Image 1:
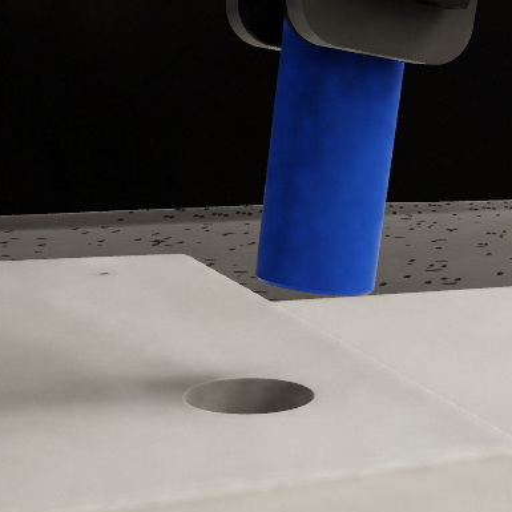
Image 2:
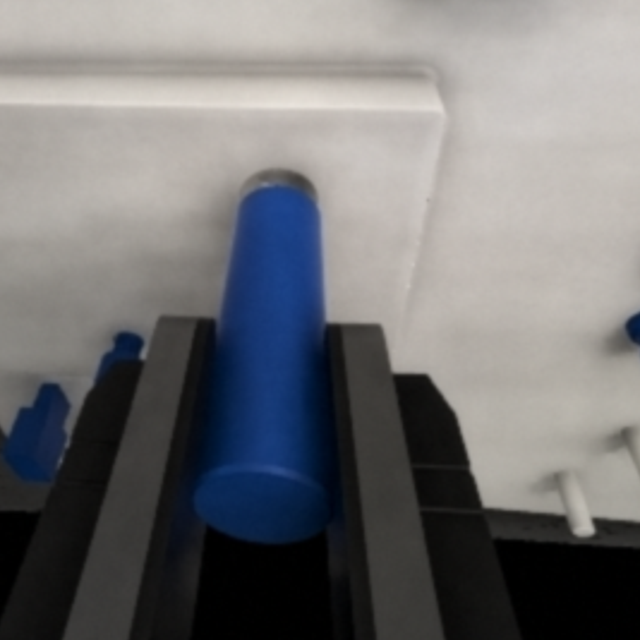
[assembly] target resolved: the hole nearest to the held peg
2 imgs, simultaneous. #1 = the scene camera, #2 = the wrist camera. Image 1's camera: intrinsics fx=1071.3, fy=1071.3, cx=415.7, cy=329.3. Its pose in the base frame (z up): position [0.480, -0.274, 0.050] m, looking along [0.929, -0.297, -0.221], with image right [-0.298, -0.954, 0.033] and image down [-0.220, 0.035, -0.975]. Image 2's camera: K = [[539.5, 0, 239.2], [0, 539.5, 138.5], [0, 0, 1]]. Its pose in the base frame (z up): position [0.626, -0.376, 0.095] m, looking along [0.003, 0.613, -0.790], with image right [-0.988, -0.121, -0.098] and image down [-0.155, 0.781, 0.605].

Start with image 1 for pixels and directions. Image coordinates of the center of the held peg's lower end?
(314, 285)
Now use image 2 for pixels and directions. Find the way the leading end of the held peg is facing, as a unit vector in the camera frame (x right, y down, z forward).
[0.10, -0.51, 0.86]
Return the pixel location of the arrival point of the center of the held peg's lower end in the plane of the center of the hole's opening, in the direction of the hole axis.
(281, 168)
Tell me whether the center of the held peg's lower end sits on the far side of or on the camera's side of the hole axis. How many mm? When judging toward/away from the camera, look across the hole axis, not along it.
Camera's side, 9 mm
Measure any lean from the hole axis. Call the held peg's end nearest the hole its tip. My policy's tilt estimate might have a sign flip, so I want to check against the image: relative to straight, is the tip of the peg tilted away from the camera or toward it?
The tip is tilted away from the camera.
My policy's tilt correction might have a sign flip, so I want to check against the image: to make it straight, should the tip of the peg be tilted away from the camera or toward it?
The tip should be tilted toward the camera.
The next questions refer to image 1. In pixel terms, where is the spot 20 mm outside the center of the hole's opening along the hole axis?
(249, 243)
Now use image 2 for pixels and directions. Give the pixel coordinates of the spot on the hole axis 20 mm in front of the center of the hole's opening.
(273, 273)
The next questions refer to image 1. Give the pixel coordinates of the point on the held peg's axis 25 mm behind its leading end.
(338, 93)
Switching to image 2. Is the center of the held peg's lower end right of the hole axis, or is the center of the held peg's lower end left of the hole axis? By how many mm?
0 mm
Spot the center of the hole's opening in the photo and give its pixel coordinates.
(278, 199)
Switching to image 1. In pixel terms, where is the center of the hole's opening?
(249, 394)
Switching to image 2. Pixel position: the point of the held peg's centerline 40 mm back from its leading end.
(266, 428)
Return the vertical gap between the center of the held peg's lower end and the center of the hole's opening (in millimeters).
14 mm
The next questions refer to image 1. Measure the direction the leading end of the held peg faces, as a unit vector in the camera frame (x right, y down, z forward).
[-0.14, 0.98, 0.17]
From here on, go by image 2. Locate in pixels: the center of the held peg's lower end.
(278, 218)
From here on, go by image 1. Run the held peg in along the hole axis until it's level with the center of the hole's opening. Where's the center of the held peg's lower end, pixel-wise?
(313, 389)
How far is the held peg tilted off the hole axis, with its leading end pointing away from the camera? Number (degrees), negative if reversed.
-2
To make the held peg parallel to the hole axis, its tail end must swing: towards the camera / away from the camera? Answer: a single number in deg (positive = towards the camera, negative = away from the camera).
2
